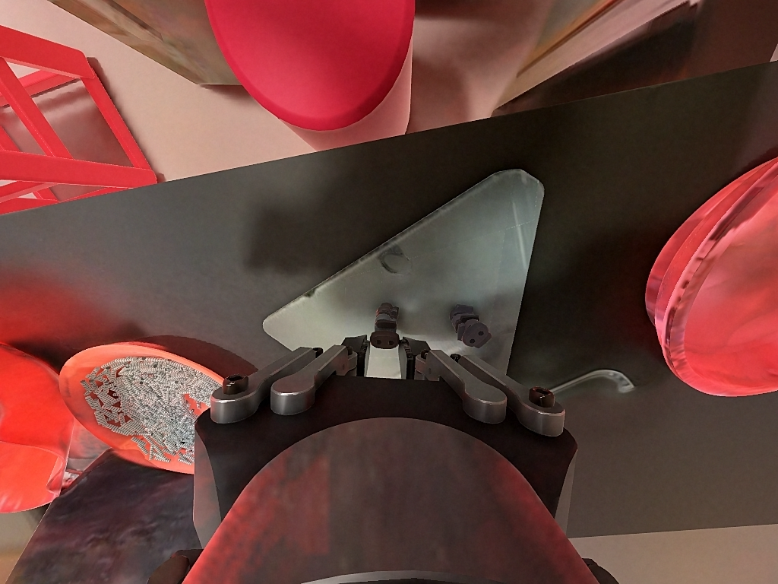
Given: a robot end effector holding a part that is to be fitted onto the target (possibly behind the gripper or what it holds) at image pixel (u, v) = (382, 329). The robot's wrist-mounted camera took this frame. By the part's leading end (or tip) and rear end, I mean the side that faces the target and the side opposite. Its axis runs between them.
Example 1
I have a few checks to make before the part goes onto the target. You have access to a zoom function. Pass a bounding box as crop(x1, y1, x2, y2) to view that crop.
crop(340, 280, 440, 380)
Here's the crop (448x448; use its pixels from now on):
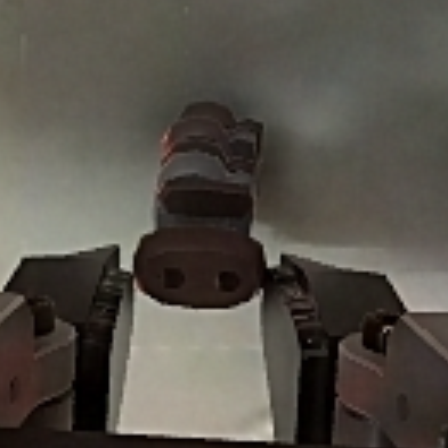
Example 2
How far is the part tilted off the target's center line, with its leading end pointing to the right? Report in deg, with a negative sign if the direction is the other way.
-1
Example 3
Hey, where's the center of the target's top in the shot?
[190, 220]
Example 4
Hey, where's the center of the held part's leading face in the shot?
[200, 253]
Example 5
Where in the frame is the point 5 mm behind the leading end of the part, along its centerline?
[199, 271]
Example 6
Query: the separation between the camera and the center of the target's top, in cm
18.5 cm
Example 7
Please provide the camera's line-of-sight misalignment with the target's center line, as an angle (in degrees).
33°
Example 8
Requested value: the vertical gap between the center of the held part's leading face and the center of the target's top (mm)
10 mm
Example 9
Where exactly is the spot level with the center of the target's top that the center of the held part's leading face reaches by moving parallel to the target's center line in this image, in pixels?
[201, 222]
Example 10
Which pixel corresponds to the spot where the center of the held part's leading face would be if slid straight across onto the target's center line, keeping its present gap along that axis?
[188, 251]
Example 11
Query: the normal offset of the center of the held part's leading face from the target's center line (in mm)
2 mm
